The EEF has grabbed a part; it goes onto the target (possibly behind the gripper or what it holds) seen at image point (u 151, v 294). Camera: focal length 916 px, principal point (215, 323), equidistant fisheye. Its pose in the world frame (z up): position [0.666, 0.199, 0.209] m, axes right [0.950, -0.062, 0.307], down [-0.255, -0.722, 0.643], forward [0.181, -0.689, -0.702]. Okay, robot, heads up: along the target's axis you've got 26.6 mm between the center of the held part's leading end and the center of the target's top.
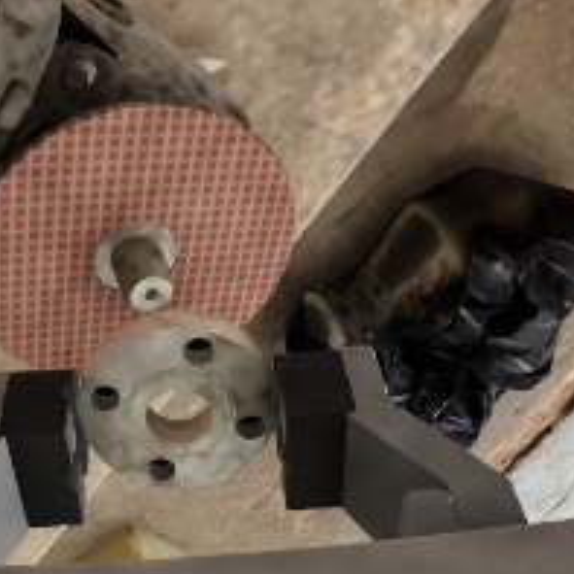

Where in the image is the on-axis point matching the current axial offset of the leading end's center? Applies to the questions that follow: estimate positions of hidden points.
(195, 400)
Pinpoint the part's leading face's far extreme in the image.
(203, 466)
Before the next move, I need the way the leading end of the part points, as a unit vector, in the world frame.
[0.24, -0.22, -0.94]
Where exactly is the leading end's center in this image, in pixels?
(178, 394)
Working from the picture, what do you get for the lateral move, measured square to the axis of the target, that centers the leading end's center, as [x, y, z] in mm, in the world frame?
[2.5, -2.3, 0.0]
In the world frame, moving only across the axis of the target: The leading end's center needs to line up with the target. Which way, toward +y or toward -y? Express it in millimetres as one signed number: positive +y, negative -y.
-2.3
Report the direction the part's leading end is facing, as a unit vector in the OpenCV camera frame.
[-0.04, -0.51, 0.86]
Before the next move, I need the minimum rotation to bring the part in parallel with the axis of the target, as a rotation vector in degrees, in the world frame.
[13, 14, 0]
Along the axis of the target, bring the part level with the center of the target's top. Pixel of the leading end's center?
(136, 287)
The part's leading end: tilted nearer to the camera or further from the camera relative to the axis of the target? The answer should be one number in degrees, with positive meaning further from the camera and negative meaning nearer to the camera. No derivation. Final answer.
15
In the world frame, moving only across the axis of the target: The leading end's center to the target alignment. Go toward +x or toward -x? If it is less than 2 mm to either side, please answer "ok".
+x
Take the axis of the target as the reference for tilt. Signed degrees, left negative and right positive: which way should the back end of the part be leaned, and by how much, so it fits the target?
+12°
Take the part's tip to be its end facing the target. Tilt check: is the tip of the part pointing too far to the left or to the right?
right
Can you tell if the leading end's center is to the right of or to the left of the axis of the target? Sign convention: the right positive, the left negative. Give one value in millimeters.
-2.1
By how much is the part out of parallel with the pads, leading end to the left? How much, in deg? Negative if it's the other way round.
0
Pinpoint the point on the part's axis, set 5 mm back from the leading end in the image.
(178, 413)
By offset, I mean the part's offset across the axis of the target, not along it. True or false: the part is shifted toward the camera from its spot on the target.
True
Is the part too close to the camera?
Yes.
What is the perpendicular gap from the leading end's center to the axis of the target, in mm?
3.4 mm
